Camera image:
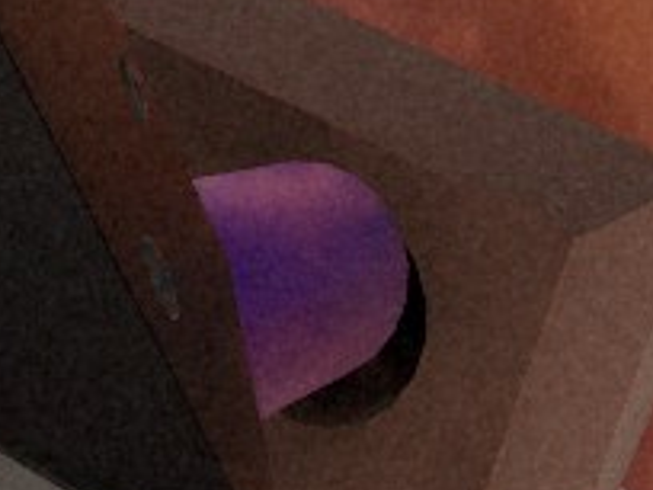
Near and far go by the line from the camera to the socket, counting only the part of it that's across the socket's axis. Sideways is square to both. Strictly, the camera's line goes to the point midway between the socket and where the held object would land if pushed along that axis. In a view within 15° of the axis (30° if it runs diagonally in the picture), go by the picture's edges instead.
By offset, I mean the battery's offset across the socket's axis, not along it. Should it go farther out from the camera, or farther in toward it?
Farther out from the camera, 6 mm.

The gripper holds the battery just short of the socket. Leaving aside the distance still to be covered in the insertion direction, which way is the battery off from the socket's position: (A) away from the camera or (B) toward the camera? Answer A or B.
B

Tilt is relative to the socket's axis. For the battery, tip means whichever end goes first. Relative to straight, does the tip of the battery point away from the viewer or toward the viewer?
away

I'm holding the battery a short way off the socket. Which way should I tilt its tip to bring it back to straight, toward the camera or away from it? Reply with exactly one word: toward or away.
toward

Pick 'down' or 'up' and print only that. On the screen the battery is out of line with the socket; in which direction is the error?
up

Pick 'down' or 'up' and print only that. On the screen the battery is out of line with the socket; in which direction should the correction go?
down
